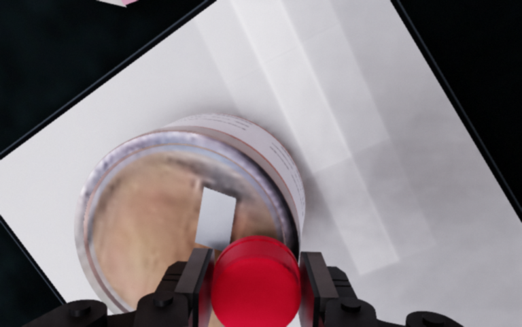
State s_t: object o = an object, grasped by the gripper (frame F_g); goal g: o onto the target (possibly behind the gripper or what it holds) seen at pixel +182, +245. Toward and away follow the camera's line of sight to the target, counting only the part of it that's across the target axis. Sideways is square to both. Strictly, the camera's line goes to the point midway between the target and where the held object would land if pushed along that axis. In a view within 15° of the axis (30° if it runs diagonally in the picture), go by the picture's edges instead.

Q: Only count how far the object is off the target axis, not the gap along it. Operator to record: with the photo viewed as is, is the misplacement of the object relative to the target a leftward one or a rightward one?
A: Rightward
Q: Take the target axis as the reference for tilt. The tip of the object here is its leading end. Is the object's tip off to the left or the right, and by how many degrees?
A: The left, 7.5°
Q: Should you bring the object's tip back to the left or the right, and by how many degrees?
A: The right, 7.5°
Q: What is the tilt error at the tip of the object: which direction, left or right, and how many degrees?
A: Left, 7.5°
